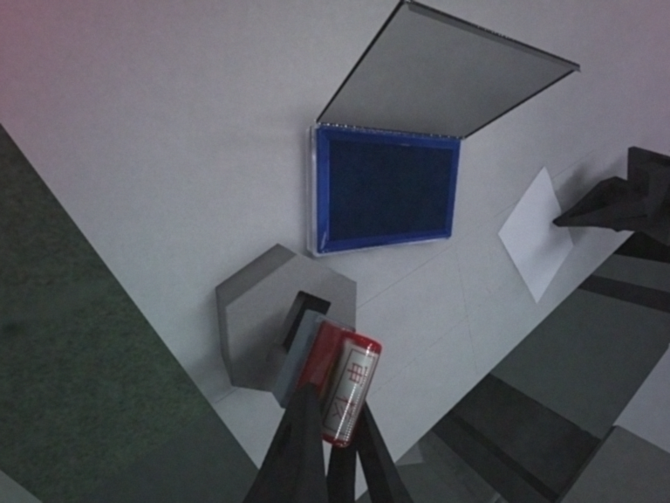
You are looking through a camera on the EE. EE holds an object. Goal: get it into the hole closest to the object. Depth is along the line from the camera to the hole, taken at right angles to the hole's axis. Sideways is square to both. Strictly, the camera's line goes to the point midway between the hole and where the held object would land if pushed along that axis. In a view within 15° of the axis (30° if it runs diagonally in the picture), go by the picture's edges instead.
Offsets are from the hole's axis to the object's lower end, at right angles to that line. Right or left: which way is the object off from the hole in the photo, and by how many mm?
Left, 6 mm
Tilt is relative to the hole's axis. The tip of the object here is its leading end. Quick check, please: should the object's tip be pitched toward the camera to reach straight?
Yes
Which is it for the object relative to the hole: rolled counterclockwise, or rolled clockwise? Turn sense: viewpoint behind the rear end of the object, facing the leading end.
Clockwise
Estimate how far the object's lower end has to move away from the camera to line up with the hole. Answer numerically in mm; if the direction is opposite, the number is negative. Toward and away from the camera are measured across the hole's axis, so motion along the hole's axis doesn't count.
4
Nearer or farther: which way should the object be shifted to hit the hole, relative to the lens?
Farther
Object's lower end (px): (309, 357)
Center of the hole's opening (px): (299, 330)
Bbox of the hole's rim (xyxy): [264, 289, 331, 368]
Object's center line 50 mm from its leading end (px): (351, 388)
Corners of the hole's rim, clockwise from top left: (299, 289), (331, 302), (299, 368), (264, 360)
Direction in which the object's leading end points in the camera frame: [-0.40, 0.09, 0.91]
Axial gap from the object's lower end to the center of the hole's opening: 30 mm
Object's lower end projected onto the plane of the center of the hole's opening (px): (288, 332)
